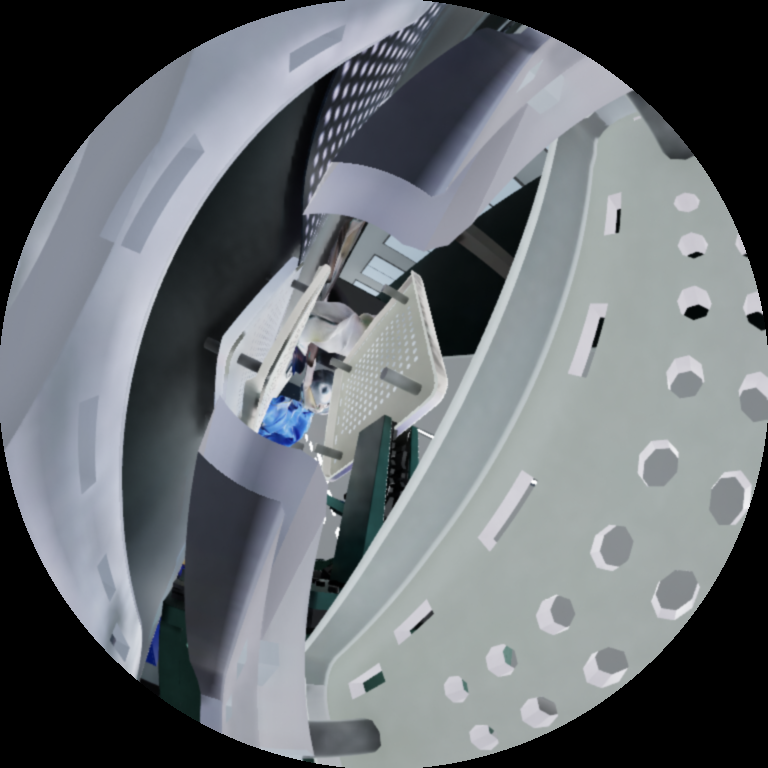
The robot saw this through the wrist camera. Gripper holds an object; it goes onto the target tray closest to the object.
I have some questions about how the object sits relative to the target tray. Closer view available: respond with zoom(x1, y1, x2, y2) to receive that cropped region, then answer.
zoom(70, 150, 500, 580)
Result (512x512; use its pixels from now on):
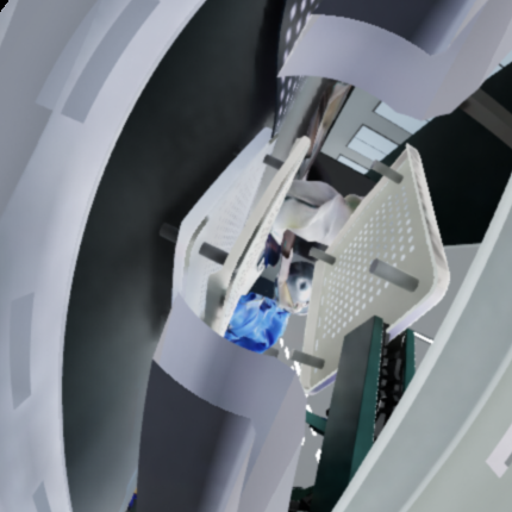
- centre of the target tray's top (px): (255, 253)
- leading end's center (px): (332, 255)
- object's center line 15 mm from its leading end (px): (355, 266)
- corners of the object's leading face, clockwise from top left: (376, 157), (378, 266), (288, 361), (309, 250)
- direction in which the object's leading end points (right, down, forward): [-0.83, -0.38, -0.41]
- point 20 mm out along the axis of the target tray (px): (284, 266)
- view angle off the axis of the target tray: 87°
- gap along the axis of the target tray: 39.2 mm
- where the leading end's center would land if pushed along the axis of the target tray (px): (265, 224)
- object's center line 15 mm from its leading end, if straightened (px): (356, 267)
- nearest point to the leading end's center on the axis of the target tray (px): (311, 278)

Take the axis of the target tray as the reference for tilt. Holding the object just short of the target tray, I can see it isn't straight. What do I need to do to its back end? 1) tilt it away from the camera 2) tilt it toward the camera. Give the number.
2

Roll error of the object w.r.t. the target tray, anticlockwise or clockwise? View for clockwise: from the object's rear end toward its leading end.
clockwise
